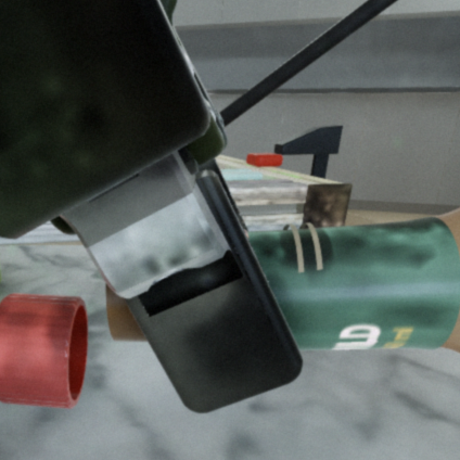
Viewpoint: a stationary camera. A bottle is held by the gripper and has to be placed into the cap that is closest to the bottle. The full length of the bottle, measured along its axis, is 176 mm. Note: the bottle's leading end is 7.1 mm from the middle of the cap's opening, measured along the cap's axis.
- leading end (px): (113, 295)
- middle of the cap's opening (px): (78, 352)
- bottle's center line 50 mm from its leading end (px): (376, 284)
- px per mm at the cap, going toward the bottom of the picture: 4.7
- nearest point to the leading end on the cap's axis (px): (111, 354)
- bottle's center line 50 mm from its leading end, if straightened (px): (371, 308)
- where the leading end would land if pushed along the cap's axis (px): (79, 293)

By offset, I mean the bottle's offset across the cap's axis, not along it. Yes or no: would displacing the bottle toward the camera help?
No

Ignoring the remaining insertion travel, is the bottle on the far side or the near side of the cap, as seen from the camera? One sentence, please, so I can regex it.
It is on the near side.

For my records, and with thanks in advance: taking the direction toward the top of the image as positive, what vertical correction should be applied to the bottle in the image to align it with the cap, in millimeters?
-12 mm

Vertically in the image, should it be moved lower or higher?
Lower

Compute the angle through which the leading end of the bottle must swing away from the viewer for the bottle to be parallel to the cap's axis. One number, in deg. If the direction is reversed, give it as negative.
-2.6
